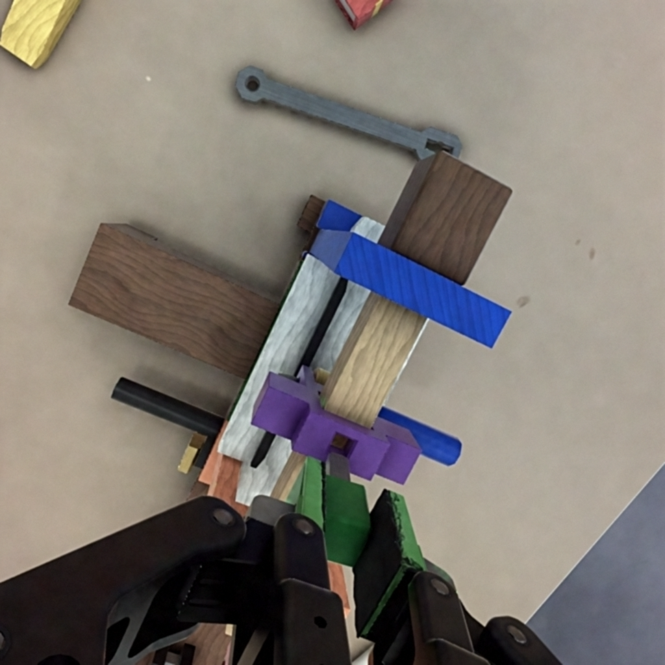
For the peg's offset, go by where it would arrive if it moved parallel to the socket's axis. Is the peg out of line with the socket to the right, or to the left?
left
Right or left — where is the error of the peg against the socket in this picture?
Left
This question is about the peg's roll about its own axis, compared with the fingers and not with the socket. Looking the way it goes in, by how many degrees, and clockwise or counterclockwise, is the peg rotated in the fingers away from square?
It's rotated 7° counterclockwise away from square.
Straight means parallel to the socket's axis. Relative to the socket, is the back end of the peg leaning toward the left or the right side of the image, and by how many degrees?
Toward the left side, 5 degrees
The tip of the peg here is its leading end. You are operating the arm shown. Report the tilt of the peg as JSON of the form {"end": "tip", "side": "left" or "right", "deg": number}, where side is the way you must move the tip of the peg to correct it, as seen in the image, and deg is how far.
{"end": "tip", "side": "left", "deg": 5}
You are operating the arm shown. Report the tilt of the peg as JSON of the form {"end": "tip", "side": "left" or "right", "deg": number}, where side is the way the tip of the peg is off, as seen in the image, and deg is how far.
{"end": "tip", "side": "right", "deg": 5}
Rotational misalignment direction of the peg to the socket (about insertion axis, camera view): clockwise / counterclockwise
counterclockwise
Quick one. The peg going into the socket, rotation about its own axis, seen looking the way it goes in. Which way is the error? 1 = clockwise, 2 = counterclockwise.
2
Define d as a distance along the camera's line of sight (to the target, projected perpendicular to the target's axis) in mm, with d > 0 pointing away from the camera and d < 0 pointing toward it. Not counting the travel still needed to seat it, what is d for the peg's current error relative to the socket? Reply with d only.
3
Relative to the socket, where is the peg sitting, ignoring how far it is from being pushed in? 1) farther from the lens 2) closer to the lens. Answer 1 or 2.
1
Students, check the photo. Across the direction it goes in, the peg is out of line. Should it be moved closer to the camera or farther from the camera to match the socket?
Closer
